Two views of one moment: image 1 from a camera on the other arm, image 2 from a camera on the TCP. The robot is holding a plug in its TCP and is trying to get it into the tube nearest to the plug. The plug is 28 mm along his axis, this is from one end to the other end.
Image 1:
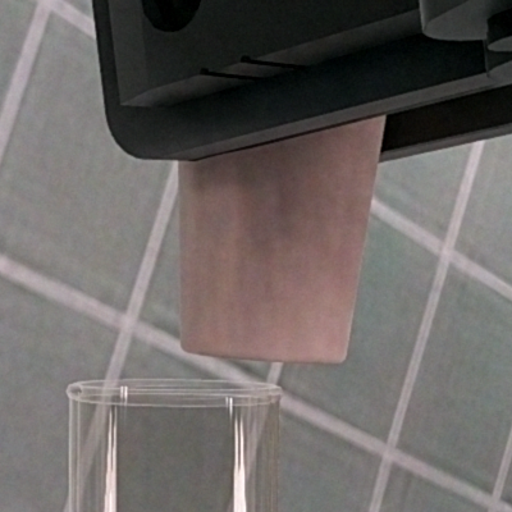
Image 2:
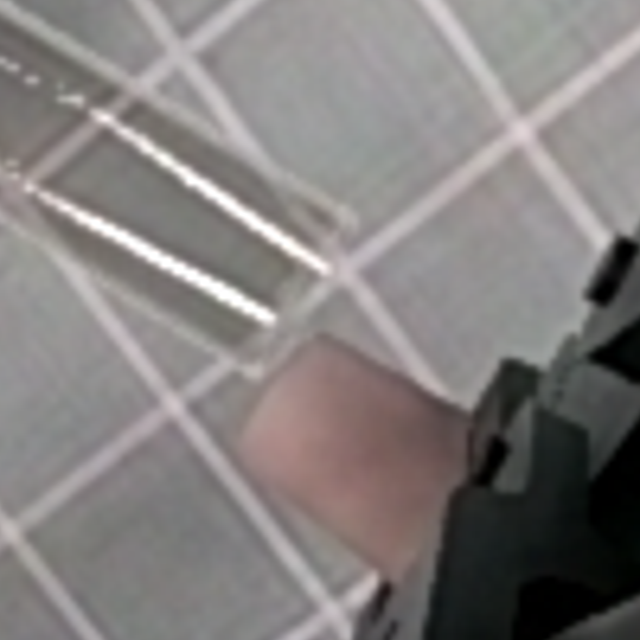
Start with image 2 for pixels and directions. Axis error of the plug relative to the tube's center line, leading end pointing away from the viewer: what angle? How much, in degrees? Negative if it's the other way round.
+3
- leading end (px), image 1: (262, 357)
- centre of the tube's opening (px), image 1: (174, 385)
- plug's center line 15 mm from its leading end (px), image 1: (274, 194)
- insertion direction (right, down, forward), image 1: [-0.01, 0.99, 0.12]
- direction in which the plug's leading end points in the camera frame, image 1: [-0.06, 0.99, 0.14]
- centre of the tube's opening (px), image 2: (306, 298)
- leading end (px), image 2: (276, 393)
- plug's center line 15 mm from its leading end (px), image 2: (401, 477)
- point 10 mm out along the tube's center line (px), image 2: (392, 350)
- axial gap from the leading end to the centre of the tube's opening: 0.0024 m
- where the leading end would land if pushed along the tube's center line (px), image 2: (256, 380)
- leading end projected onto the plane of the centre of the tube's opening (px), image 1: (261, 383)
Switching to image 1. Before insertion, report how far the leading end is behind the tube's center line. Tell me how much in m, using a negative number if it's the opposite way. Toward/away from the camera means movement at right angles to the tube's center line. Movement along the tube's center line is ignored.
+0.0052
